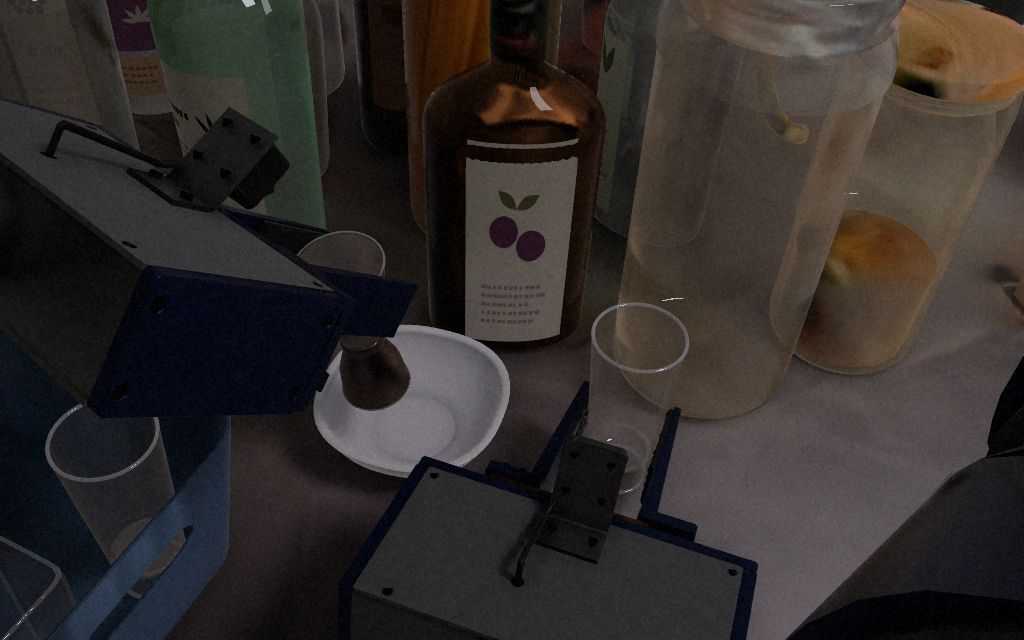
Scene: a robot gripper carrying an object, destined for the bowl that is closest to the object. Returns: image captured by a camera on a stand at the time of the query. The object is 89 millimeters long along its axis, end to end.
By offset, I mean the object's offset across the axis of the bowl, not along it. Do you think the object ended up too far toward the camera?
Yes

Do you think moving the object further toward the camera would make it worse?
Yes

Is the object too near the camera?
Yes

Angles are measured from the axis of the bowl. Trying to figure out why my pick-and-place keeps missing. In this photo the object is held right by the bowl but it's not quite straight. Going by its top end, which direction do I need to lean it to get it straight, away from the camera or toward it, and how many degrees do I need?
Away from the camera, 6°

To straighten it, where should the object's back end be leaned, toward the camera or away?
It should be leaned away from the camera.

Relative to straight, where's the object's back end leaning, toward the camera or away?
It's leaning toward the camera.

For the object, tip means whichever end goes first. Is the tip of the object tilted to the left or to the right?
The tip is tilted to the right.

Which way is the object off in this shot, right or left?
It's off to the left.

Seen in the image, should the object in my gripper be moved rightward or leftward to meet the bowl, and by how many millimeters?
Rightward, 19 mm

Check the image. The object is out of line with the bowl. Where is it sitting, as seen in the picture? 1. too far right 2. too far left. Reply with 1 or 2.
2
